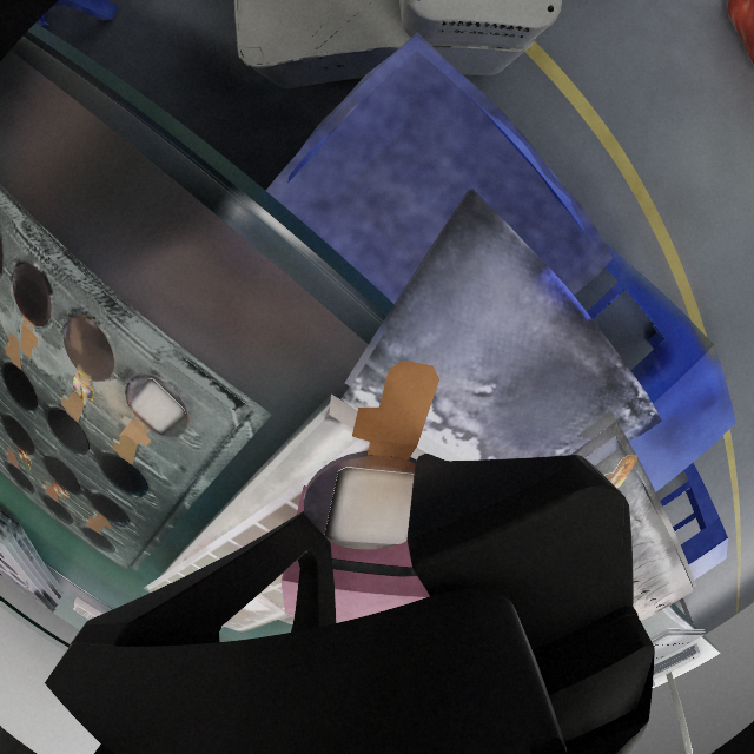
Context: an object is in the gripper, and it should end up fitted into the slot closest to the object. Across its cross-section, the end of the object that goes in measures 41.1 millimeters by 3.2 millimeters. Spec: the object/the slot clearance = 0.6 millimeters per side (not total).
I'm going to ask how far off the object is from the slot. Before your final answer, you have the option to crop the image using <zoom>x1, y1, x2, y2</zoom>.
<zoom>210, 320, 540, 650</zoom>
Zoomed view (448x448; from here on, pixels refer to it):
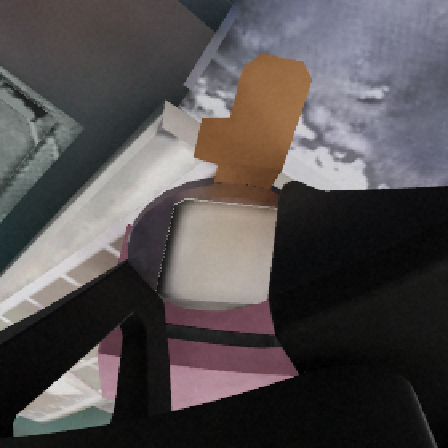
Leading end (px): (206, 307)
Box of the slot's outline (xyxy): [135, 319, 274, 346]
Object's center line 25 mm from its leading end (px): (224, 241)
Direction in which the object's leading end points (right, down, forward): [-0.19, 0.87, 0.45]
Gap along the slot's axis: 26.8 mm
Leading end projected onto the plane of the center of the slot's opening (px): (194, 353)

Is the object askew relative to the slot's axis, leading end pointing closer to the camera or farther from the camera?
Closer

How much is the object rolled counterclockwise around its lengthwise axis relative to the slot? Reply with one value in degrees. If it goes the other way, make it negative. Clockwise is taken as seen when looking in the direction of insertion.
7

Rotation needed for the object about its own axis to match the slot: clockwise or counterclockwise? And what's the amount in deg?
7° clockwise

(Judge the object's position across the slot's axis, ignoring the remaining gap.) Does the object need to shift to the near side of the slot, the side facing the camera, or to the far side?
far

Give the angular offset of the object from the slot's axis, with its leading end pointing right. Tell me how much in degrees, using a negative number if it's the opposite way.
-1
